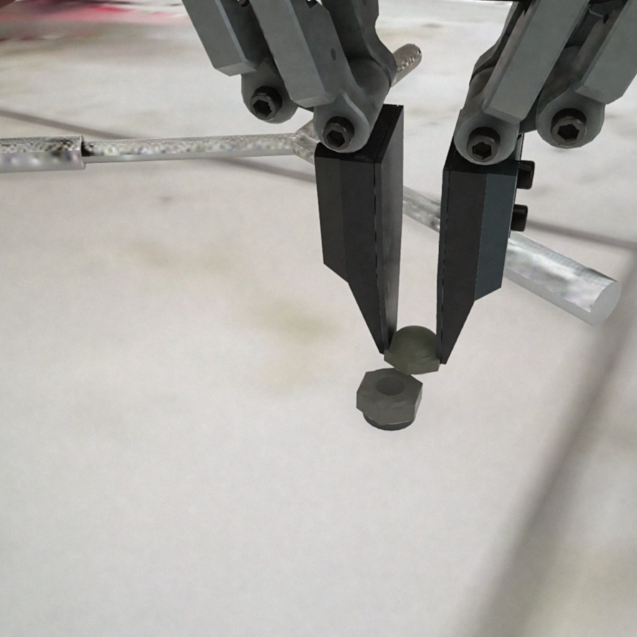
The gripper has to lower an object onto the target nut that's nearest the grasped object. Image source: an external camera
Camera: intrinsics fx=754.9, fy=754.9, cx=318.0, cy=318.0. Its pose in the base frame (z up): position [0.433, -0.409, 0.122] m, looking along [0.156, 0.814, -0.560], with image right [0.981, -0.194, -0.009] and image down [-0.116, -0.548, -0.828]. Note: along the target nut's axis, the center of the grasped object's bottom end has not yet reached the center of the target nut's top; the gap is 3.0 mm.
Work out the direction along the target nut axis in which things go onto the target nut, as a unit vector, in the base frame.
[0.00, 0.00, -1.00]
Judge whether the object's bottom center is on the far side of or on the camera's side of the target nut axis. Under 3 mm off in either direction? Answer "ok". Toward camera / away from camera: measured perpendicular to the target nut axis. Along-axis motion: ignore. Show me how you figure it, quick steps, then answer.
Bottom at [414, 359], target nut at [390, 384]
Gap along the axis ≈ 3.0 mm
Pushed straight on, it lands at [413, 369]
Its miss has a component of 16.9 px away from the camera
Scale that way ≈ 2.62 px/mm
Offset = 16.9 / 2.62 = 6.5 mm
Answer: far side
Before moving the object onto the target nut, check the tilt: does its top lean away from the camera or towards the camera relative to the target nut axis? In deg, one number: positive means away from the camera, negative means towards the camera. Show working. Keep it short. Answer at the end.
If it were straight, the object would be seen about 53° from end-on
It's seen about 53° from end-on
Its top leans 53 - 53 = 0°
Answer: 0
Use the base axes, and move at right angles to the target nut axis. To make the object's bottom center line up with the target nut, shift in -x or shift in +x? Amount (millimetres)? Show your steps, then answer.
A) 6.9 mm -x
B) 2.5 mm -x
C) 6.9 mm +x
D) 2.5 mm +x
Move right ≈ -5.1 mm, along [0.95, -0.32, 0.00]
Move away from the camera ≈ -6.5 mm, along [0.32, 0.95, 0.00]
x: -5.1 × 0.95 + -6.5 × 0.32 = -6.9 mm
Answer: A
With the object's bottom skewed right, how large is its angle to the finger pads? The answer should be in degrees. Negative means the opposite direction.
0
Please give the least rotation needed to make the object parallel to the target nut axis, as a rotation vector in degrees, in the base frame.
[0, 0, 0]
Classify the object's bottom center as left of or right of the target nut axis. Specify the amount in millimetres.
right, 5.1 mm
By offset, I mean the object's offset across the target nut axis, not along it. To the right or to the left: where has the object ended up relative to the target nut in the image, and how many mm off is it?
To the right, 5.1 mm
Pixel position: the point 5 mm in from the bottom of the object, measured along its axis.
[415, 342]
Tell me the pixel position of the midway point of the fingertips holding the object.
[415, 355]
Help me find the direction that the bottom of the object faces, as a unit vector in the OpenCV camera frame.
[0.01, 0.83, 0.56]
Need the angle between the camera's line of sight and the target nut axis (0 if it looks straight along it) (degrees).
51°
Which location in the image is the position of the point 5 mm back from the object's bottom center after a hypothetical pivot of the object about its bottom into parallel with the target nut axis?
[415, 342]
